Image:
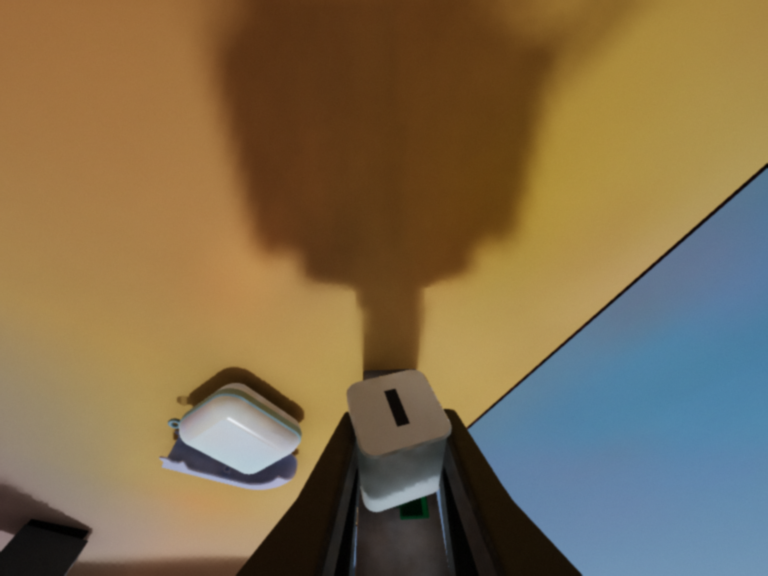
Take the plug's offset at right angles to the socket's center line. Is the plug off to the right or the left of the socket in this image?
The left

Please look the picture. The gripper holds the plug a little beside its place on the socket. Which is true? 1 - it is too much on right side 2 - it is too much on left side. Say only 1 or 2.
2

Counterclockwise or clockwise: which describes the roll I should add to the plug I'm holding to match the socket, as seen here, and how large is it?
Clockwise, 14°.

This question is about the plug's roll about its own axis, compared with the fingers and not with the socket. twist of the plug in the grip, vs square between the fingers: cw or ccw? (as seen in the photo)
ccw

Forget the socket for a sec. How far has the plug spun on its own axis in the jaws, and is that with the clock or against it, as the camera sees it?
17 degrees against the clock

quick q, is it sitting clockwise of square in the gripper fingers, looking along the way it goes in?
no
